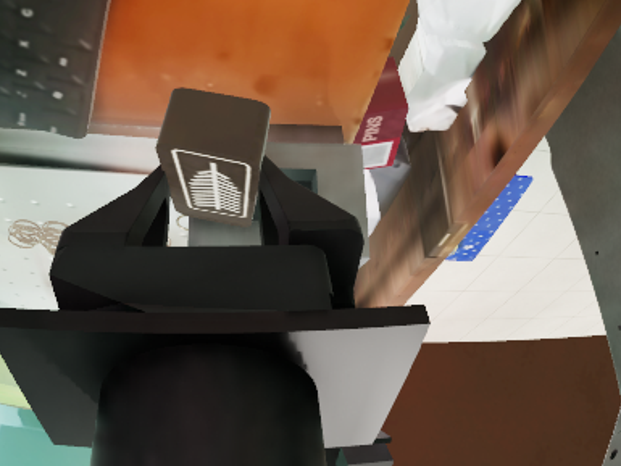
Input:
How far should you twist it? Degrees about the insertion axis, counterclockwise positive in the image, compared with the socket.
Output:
+11
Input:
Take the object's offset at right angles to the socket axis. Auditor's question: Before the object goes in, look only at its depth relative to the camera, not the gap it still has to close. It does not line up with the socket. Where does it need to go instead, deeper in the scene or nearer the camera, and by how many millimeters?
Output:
Deeper in the scene, 5.9 mm
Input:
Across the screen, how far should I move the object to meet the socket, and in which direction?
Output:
26.3 mm to the right
